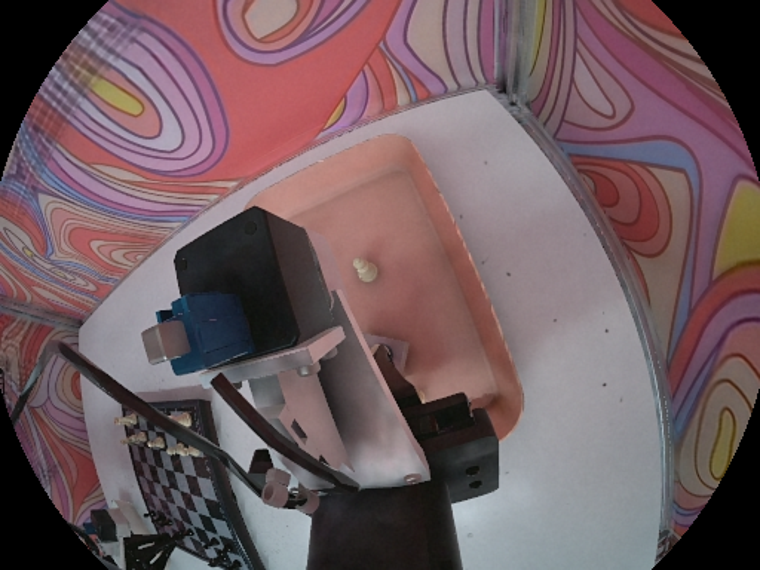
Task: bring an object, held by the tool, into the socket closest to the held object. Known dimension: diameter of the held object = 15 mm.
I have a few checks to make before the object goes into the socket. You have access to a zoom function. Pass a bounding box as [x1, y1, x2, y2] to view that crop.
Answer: [320, 280, 470, 430]
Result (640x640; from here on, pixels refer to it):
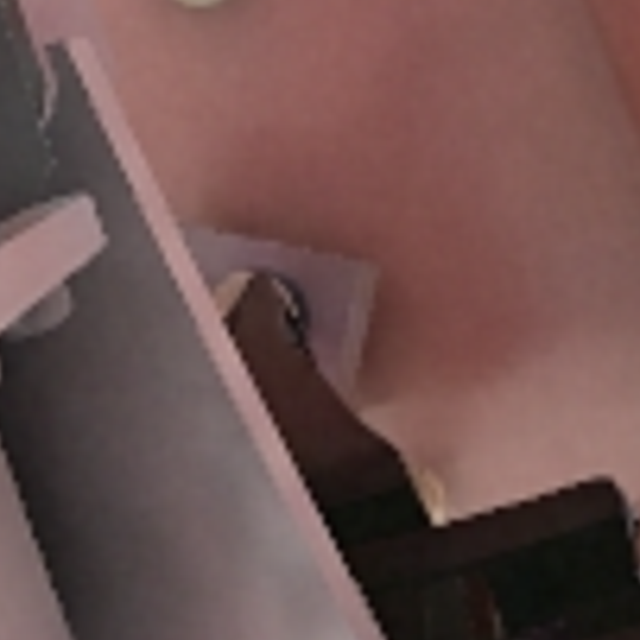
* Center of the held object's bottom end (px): (251, 315)
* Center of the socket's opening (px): (261, 316)
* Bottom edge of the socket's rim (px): (261, 364)
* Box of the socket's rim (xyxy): [214, 268, 308, 364]
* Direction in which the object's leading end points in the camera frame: [0.14, 0.04, 0.99]
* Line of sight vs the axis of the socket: 14°

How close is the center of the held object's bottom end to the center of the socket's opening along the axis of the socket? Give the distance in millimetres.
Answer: Unclear from nearly end-on: roughly 0 to 14 mm. A look from the side would settle it.
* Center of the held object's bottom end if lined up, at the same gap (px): (254, 316)
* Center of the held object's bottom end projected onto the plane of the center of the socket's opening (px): (258, 315)

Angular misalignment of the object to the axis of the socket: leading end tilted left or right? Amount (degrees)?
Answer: Unclear from this view: probably between 14° left and 59° right. A closer look or another angle would help.

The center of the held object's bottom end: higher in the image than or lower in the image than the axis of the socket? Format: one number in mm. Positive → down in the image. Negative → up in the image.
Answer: -0.2

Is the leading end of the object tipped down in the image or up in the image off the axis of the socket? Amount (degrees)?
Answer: Unclear from this view: somewhere between 50° up and 22° down. A closer look or another angle would help.
